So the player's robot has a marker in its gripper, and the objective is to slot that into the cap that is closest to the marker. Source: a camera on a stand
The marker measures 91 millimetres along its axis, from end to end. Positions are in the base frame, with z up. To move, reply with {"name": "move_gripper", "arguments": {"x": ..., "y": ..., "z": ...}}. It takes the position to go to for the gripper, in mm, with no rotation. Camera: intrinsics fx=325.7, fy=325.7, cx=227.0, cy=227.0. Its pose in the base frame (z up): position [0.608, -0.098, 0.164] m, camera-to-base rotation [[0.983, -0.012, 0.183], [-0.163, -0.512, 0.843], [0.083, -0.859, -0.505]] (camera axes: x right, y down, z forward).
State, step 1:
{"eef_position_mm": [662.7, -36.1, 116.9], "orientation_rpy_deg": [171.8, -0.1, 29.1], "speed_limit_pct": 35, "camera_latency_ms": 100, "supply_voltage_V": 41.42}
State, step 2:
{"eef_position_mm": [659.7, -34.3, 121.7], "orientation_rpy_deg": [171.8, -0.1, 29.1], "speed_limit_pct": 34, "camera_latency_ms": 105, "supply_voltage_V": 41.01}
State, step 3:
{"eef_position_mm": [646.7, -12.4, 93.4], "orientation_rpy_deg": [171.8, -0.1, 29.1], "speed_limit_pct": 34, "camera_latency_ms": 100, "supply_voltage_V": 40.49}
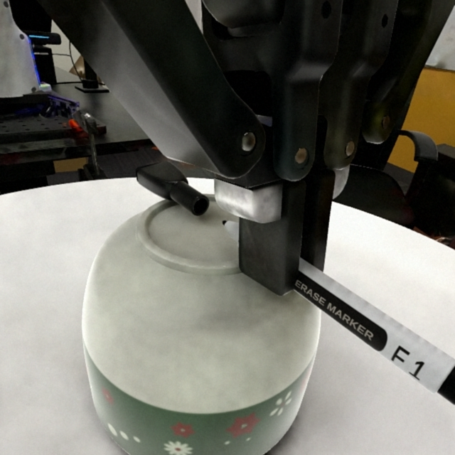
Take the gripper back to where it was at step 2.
{"name": "move_gripper", "arguments": {"x": 659.7, "y": -34.3, "z": 121.7}}
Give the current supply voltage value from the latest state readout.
40.49 V
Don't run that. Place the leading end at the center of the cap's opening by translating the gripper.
{"name": "move_gripper", "arguments": {"x": 639.5, "y": 3.9, "z": 91.9}}
